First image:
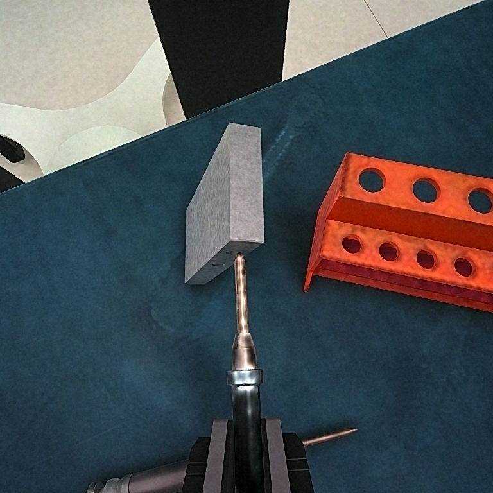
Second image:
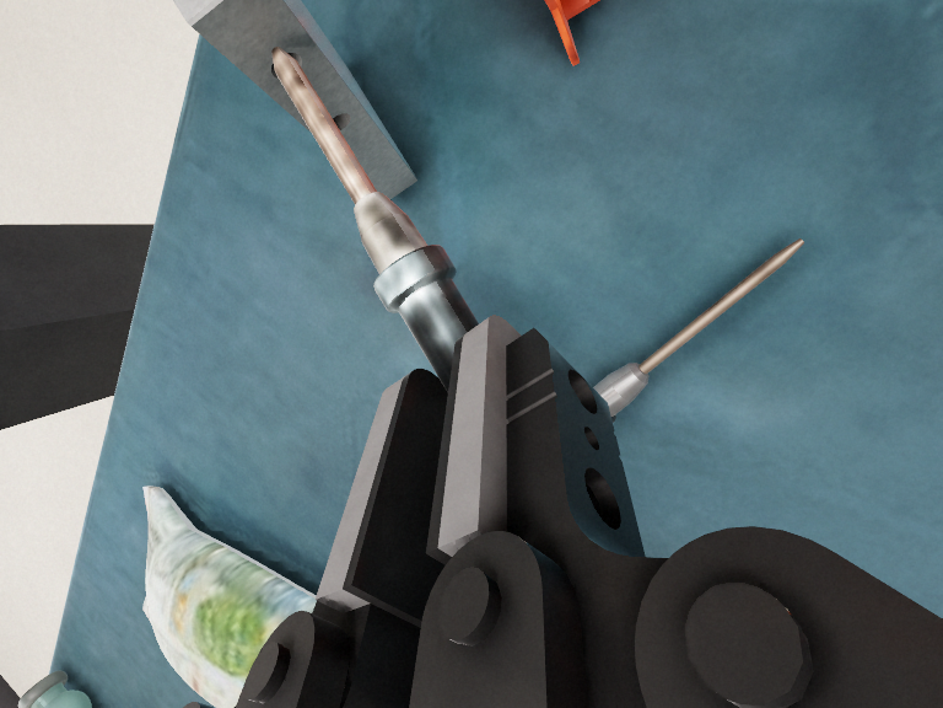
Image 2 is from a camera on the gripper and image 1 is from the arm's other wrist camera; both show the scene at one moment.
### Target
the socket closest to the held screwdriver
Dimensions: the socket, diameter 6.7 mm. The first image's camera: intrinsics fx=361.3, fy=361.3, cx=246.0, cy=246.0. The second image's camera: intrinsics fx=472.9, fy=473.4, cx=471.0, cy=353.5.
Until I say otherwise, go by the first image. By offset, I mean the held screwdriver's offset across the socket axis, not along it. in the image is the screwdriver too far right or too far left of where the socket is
too far right
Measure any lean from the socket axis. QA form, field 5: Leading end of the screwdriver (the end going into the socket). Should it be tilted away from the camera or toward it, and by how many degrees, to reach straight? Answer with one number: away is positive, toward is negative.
-5.2°
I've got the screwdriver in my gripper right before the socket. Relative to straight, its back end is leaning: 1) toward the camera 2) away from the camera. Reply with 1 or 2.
1
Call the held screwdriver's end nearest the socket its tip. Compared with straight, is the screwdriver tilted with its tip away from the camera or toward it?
It's tilted with its tip away from the camera.
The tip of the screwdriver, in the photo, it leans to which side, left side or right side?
left
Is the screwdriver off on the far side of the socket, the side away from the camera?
No
